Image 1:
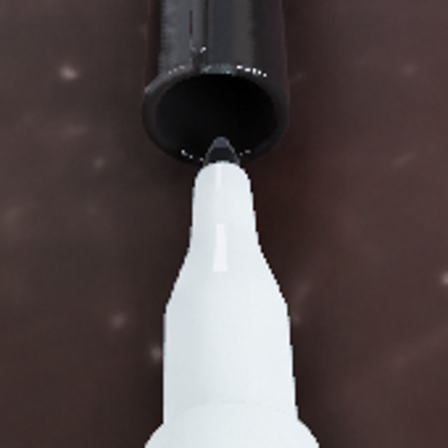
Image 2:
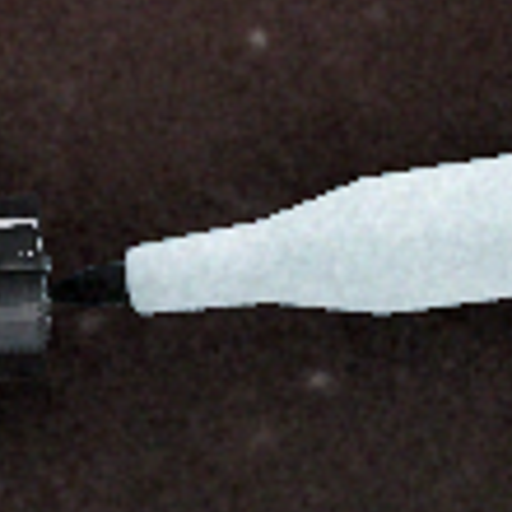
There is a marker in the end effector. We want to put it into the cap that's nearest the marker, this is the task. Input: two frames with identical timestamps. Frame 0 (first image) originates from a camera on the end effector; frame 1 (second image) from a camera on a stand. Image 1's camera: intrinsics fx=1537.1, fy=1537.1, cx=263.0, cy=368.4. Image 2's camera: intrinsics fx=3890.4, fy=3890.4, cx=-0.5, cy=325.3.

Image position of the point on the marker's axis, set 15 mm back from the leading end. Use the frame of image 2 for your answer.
[290, 258]

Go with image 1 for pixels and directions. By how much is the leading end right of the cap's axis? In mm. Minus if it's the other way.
0

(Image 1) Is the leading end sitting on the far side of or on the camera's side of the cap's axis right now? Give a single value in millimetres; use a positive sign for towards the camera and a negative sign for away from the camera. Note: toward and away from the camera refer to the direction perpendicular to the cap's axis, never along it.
-2

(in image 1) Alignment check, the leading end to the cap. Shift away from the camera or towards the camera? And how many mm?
2 mm towards

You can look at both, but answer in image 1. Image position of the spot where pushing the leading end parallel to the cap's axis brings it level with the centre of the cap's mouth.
[220, 139]

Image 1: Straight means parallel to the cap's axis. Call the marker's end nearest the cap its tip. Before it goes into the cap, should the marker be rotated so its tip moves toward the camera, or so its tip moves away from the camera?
It should be rotated so its tip moves toward the camera.

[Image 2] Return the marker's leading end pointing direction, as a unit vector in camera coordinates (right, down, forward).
[-0.97, 0.14, 0.18]

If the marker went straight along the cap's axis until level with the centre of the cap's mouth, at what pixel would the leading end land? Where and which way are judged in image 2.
[46, 293]

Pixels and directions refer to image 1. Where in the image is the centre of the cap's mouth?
[215, 119]

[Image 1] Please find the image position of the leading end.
[220, 140]

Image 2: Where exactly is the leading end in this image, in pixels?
[47, 293]

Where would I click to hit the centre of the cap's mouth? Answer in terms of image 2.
[45, 285]

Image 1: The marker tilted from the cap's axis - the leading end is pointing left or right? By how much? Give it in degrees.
1° left

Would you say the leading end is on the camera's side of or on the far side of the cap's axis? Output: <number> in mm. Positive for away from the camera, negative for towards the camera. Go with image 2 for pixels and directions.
2

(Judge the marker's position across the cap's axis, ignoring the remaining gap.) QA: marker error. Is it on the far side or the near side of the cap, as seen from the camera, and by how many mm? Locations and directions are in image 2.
Far side, 2 mm
